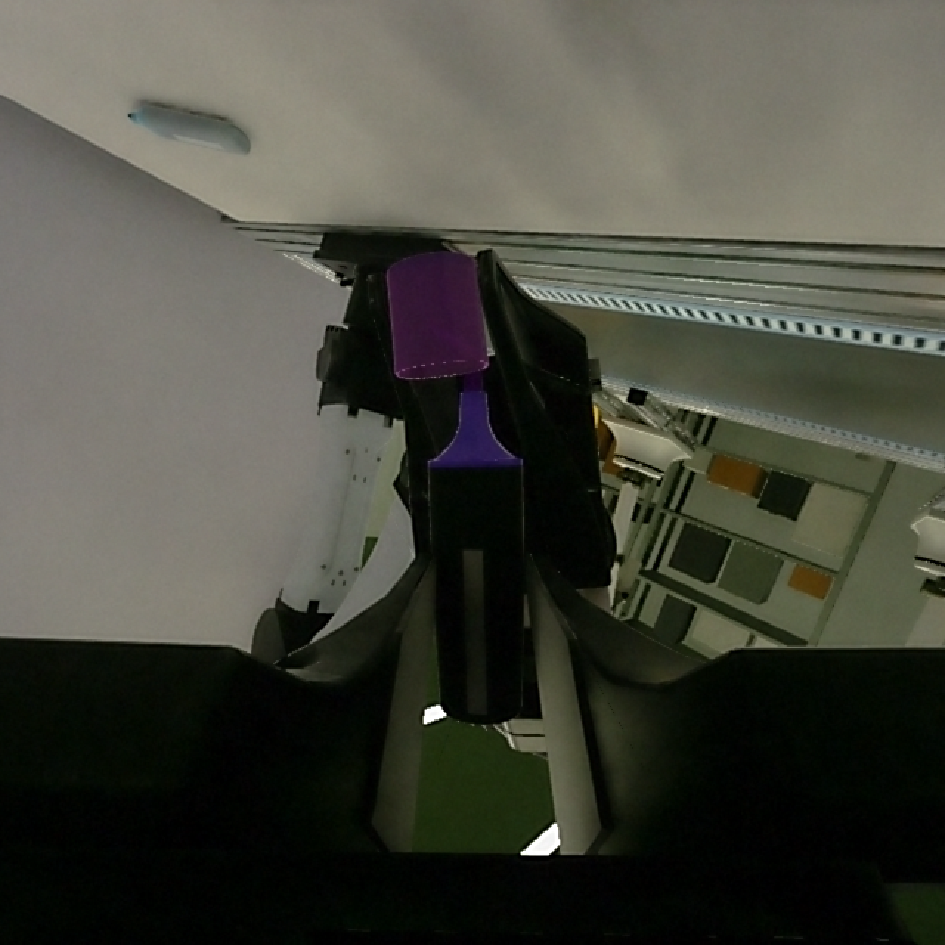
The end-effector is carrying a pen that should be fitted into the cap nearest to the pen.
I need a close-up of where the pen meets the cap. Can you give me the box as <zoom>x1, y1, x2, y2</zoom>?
<zoom>290, 220, 580, 510</zoom>
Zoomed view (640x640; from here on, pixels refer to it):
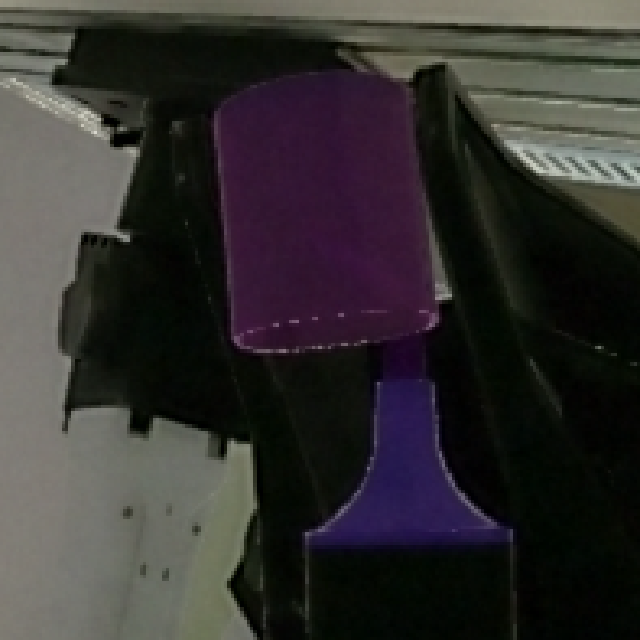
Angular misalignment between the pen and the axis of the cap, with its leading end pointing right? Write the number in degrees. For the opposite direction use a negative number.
5
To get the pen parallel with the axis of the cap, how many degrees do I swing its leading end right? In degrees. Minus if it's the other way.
-5
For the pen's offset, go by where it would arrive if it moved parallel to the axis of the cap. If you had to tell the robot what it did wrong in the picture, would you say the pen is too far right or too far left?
I'd say it's too far right.
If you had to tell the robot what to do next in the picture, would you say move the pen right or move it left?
I'd say move it left.
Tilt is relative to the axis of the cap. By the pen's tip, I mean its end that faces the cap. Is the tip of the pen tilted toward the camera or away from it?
toward
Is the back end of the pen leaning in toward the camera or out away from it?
away
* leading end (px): (404, 331)
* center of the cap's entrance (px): (336, 331)
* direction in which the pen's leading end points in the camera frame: [-0.02, -1.00, -0.04]
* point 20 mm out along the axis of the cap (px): (352, 484)
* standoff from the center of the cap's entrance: 1 mm
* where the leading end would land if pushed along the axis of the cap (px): (404, 326)
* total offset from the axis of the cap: 9 mm
